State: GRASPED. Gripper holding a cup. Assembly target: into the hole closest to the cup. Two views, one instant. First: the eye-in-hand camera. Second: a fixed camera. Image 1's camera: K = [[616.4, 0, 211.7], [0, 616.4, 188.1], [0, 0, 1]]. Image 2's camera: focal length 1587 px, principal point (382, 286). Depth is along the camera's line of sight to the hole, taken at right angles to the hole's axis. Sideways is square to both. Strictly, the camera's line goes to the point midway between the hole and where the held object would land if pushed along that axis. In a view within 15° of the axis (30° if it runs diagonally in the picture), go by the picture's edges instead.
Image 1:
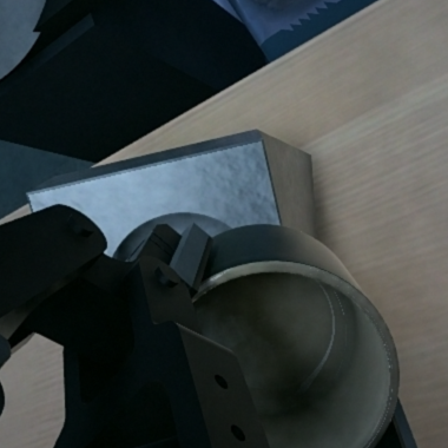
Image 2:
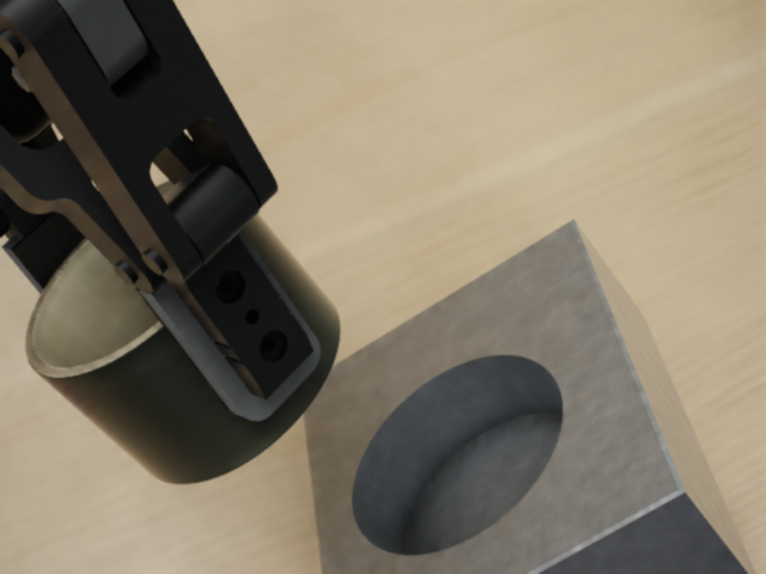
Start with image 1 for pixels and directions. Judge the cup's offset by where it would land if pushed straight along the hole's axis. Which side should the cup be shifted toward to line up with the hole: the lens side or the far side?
the far side

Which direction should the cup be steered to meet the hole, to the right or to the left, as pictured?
It should be steered to the left.

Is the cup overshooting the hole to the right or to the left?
right
